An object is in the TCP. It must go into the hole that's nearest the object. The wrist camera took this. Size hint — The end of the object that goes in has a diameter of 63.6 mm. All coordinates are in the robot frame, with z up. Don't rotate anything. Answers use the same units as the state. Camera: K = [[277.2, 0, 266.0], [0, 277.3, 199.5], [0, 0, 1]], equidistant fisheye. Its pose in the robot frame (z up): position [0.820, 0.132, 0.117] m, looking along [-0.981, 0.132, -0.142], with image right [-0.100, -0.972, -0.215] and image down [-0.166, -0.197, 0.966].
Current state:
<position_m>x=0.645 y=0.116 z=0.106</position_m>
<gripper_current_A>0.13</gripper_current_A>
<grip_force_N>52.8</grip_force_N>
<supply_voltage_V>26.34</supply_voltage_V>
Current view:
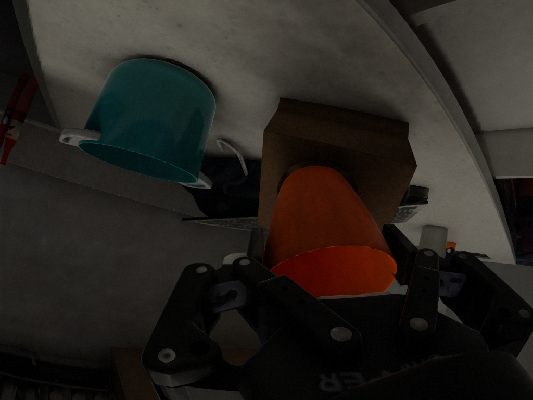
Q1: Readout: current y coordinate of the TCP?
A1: 0.116 m

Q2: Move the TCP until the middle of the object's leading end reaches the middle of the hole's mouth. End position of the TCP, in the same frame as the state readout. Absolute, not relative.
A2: x=0.634 y=0.112 z=0.106

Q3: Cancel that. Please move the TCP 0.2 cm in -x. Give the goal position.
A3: x=0.643 y=0.116 z=0.106
